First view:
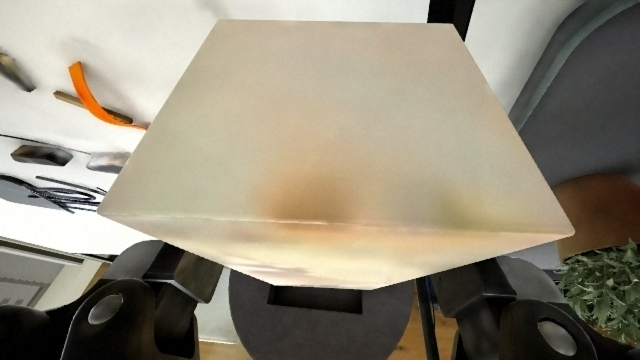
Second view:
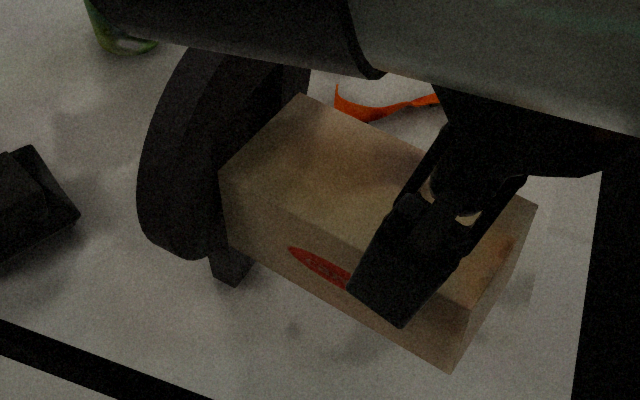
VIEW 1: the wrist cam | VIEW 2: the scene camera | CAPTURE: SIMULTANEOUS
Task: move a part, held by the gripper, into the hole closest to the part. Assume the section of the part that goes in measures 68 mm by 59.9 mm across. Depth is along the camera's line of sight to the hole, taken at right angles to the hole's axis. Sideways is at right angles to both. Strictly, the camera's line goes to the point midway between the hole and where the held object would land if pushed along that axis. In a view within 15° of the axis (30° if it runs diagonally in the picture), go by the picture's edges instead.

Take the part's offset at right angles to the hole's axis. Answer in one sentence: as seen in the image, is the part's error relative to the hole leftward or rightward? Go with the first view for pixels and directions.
Its error is rightward.

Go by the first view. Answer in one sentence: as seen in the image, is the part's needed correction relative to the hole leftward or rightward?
Its needed correction is leftward.

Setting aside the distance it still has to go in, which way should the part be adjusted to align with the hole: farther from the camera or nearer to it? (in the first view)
Nearer

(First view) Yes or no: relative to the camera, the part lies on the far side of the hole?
Yes

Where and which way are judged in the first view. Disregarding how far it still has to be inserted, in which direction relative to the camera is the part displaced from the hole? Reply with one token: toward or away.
away

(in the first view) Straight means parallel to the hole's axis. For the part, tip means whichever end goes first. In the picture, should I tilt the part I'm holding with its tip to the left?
No

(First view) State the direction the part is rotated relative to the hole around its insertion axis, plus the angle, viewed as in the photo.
counterclockwise, 2.7°

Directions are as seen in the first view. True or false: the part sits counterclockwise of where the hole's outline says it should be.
True.

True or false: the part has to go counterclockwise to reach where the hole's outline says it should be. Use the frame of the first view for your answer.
False.

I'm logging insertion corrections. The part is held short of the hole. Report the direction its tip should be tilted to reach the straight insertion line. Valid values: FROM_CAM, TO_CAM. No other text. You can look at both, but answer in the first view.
TO_CAM
